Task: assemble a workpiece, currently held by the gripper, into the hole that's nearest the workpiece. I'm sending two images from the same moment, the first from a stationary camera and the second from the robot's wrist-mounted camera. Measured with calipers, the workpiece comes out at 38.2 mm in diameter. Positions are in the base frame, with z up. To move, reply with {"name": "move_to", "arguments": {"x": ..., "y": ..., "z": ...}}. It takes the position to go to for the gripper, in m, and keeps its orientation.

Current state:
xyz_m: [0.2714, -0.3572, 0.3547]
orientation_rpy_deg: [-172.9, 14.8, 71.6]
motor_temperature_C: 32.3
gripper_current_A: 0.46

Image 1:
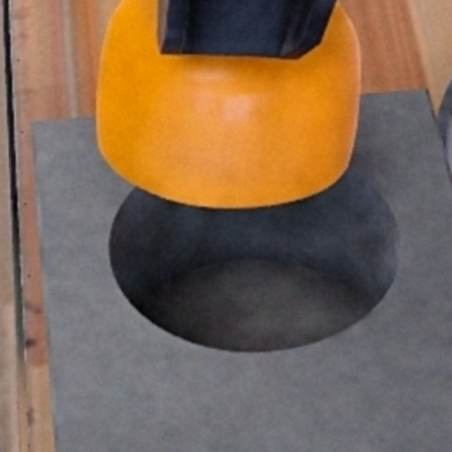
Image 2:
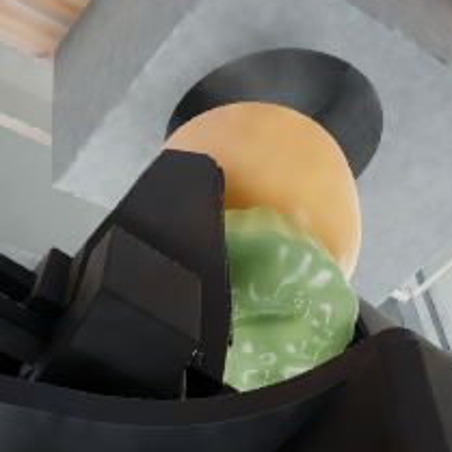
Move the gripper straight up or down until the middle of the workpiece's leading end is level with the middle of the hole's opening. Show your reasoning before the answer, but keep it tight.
Now at [0.2714, -0.3572, 0.3547]
Move by [0.0000, 0.0000, -0.0143]
x: 0.2714 + 0.0000 = 0.2714
y: -0.3572 + 0.0000 = -0.3572
z: 0.3547 - 0.0143 = 0.3404
Answer: {"name": "move_to", "arguments": {"x": 0.2714, "y": -0.3572, "z": 0.3404}}
